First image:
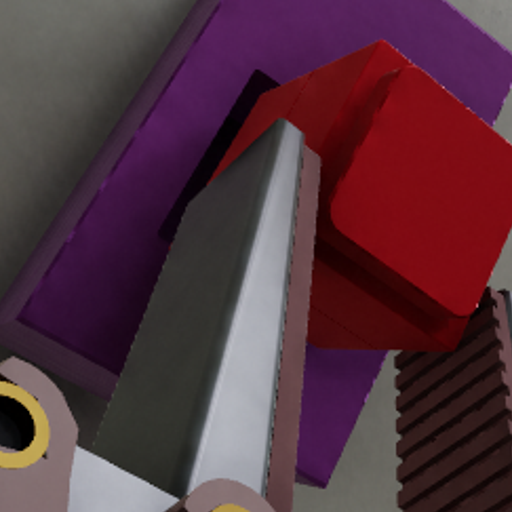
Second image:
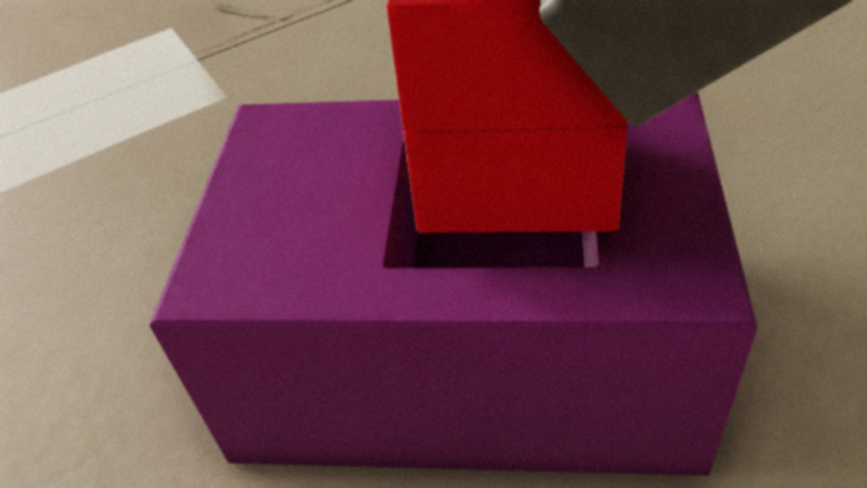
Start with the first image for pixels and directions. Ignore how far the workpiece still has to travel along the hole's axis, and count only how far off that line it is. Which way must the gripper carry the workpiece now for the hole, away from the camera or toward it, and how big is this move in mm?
Away from the camera, 4 mm.
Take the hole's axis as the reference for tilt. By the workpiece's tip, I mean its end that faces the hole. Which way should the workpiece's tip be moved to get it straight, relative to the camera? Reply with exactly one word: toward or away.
away
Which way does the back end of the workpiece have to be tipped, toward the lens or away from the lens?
Toward the lens
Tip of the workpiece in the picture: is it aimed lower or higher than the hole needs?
higher
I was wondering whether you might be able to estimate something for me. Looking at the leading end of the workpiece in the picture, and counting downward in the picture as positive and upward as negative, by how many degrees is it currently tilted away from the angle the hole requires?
-4°
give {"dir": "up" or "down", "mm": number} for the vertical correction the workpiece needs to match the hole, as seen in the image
{"dir": "up", "mm": 3}
